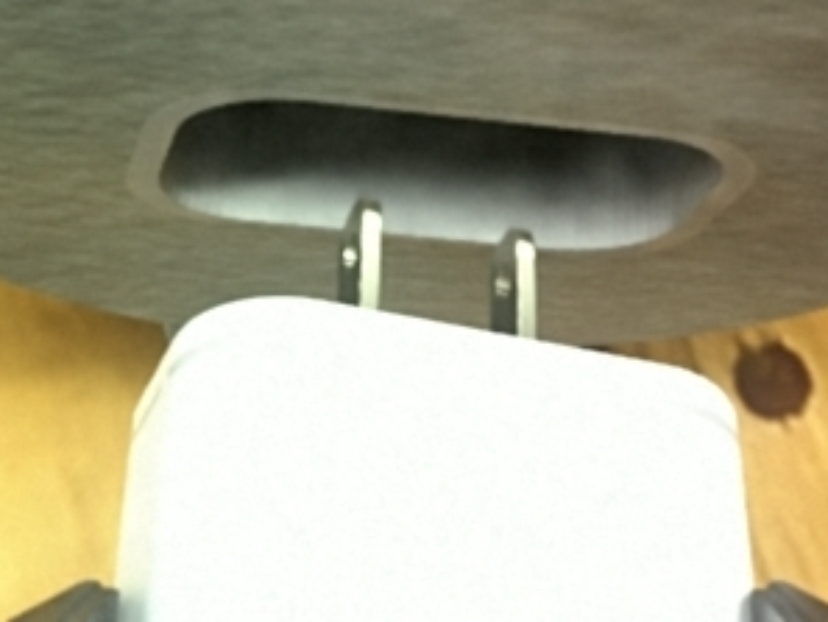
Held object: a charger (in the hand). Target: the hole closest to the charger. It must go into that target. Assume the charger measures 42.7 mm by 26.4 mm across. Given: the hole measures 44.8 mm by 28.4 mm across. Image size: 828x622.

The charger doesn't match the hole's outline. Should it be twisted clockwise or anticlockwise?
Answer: anticlockwise
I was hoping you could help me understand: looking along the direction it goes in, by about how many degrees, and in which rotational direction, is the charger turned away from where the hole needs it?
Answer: 6° clockwise
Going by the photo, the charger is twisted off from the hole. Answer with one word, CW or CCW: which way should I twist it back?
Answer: CCW
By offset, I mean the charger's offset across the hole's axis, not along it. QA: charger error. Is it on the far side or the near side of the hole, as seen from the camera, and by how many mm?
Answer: Near side, 2.9 mm
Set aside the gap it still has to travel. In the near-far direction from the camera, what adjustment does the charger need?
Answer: Move it farther from the camera.
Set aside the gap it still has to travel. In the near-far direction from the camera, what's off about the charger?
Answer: It's too near the camera.
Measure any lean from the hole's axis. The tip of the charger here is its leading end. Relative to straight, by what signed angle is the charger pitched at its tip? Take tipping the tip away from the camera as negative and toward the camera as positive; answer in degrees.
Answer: -13°
